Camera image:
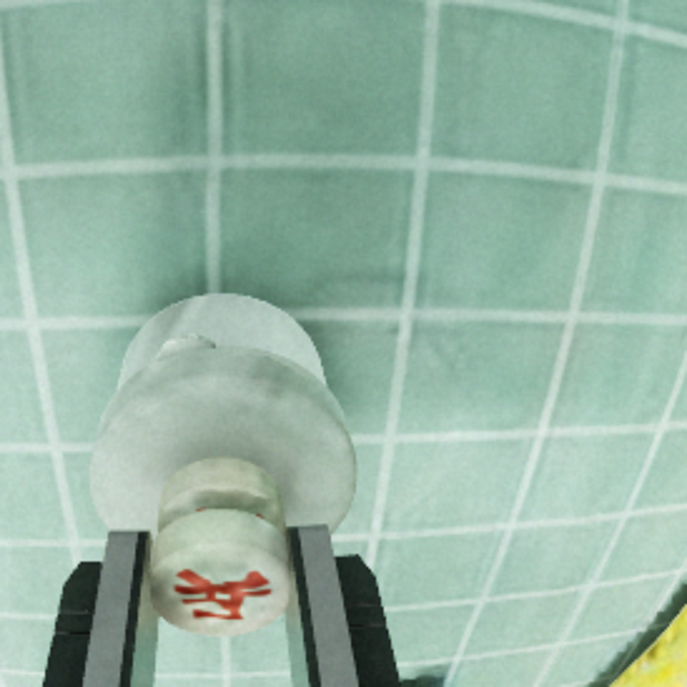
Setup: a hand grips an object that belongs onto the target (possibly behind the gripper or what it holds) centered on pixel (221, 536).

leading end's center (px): (219,554)
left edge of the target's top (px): (157,536)
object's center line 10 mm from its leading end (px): (220,598)
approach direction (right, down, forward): [-0.01, -0.54, 0.84]
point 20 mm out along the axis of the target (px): (222,618)
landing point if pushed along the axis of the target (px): (219,519)
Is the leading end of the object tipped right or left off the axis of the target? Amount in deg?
0°
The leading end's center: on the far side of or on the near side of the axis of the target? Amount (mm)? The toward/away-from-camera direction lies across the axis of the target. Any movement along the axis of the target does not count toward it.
4.5 mm to the near side
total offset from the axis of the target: 4.5 mm
